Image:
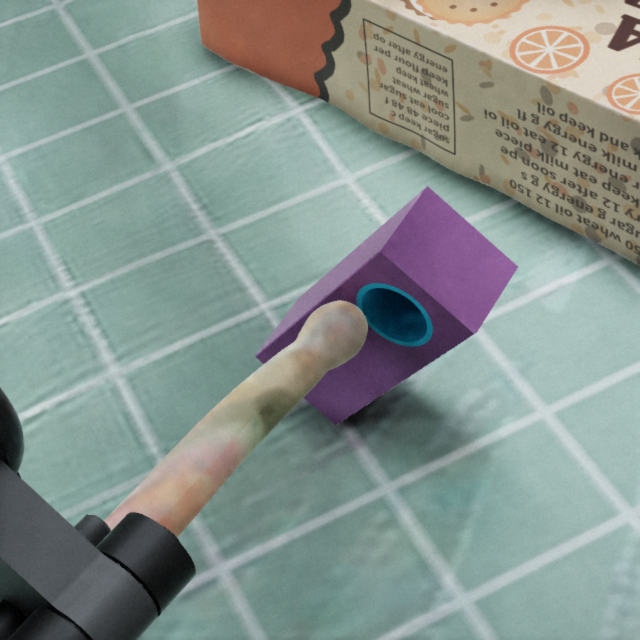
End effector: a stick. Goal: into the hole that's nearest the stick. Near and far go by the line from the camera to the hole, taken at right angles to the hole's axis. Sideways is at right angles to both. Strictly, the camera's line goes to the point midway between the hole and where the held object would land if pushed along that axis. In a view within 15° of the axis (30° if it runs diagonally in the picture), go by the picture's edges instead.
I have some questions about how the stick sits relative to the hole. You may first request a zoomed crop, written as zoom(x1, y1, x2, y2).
zoom(150, 160, 460, 470)
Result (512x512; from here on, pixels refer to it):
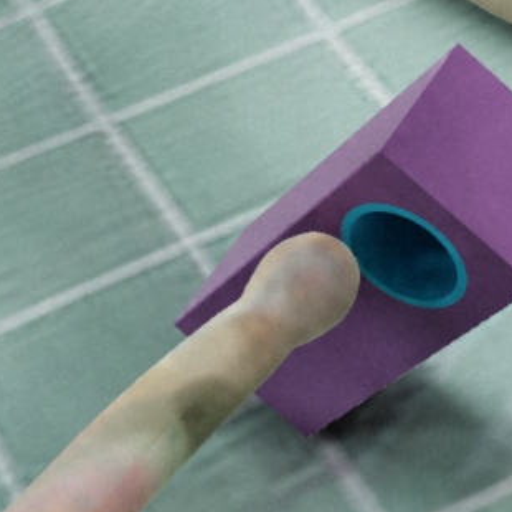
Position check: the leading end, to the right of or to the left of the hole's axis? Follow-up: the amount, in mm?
7.9 mm left
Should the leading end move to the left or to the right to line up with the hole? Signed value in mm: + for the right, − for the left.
+7.9
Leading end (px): x=340, y=249
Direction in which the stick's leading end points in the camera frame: [0.59, -0.61, 0.52]
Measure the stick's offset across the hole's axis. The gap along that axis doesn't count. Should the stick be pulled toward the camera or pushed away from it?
pulled
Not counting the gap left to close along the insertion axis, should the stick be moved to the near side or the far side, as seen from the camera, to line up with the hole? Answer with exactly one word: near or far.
near
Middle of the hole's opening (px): x=403, y=256
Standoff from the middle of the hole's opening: 2.1 mm
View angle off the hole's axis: 54 degrees
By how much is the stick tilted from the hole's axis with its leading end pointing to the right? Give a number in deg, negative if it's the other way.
+7
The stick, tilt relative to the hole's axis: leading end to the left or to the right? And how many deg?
7 degrees right
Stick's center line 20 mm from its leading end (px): x=258, y=337
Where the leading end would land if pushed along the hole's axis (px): x=347, y=239
